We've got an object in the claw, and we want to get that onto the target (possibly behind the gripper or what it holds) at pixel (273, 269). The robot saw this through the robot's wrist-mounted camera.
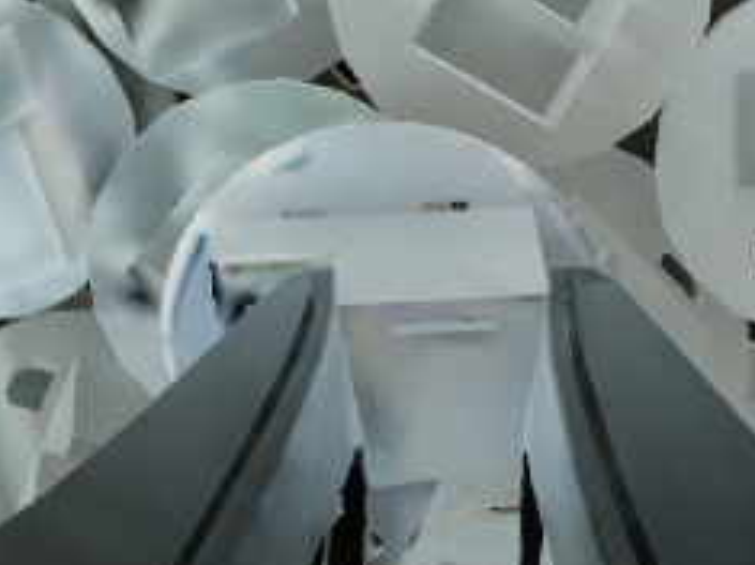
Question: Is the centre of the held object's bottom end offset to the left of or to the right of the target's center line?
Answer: right

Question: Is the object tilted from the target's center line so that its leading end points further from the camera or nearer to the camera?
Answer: nearer

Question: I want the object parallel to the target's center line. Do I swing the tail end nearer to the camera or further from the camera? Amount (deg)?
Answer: nearer, 10°
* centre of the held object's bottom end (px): [384, 322]
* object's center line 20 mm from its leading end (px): [388, 475]
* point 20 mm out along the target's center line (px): [253, 347]
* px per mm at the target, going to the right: 11.4
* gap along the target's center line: 14.2 mm
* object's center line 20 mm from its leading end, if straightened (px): [390, 428]
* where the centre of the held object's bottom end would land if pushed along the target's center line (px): [381, 270]
